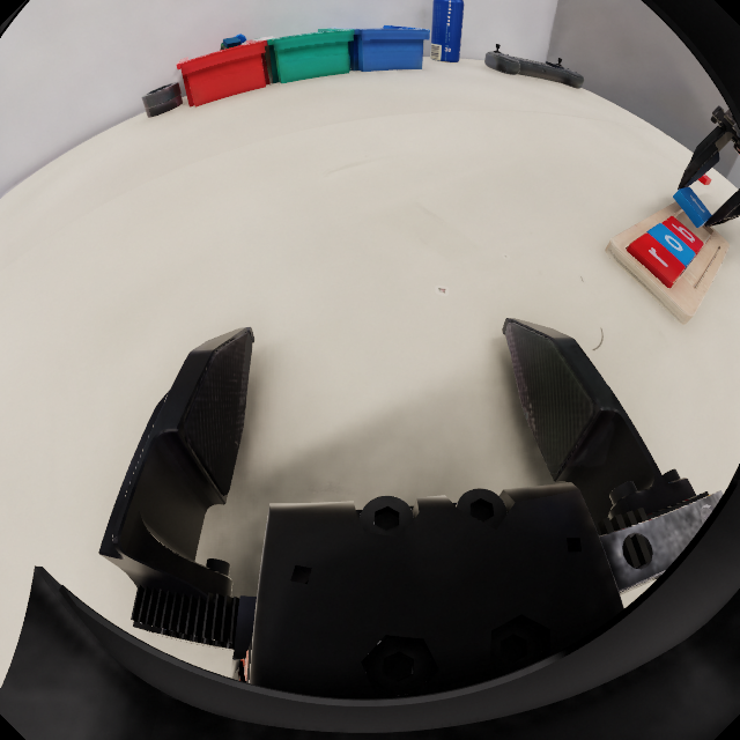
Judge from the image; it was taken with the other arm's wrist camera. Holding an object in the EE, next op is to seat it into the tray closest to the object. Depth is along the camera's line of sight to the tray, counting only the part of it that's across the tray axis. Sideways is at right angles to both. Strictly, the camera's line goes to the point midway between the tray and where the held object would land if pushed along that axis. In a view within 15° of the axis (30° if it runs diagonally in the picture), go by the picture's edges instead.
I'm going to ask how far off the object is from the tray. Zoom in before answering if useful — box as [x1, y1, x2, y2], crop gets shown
[620, 160, 740, 280]
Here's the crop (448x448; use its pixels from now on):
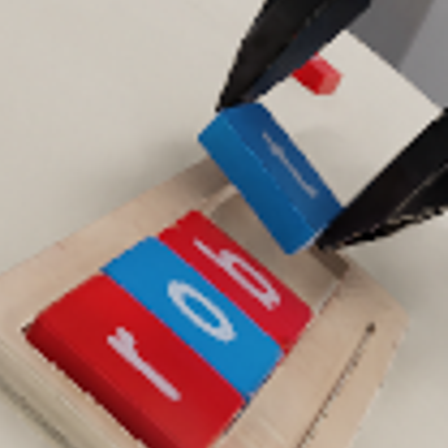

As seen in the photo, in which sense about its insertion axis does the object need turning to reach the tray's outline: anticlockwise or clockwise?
anticlockwise

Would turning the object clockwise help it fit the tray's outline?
No.

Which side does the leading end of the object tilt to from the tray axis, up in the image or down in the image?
up

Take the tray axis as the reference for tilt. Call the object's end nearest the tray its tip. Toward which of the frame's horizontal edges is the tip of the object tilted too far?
Toward the top edge

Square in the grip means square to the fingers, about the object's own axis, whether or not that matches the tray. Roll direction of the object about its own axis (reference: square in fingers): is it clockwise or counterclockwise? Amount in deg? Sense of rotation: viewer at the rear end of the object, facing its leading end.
counterclockwise, 3.5°

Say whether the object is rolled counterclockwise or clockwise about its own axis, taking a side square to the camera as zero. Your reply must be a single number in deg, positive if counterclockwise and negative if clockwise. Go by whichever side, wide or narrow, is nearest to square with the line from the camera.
-6.5

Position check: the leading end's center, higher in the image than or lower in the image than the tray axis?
higher

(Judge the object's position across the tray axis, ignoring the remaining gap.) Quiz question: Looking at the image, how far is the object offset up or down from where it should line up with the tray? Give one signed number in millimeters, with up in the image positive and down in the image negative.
+8.5 mm

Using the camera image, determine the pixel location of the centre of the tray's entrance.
(274, 243)

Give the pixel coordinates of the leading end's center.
(262, 188)

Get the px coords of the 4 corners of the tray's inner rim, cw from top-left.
(179, 220), (246, 174), (351, 265), (305, 330)

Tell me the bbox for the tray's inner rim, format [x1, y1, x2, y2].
[179, 174, 351, 330]

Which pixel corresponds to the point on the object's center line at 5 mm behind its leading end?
(275, 174)

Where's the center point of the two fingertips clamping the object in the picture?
(268, 180)

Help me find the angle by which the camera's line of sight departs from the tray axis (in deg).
73.7°

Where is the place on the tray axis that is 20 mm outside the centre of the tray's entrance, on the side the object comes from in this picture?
(315, 174)

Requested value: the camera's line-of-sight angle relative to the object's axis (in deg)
70.8°

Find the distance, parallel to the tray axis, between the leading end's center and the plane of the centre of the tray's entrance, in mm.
7.8 mm

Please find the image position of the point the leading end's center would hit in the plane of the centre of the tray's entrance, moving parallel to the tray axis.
(247, 214)
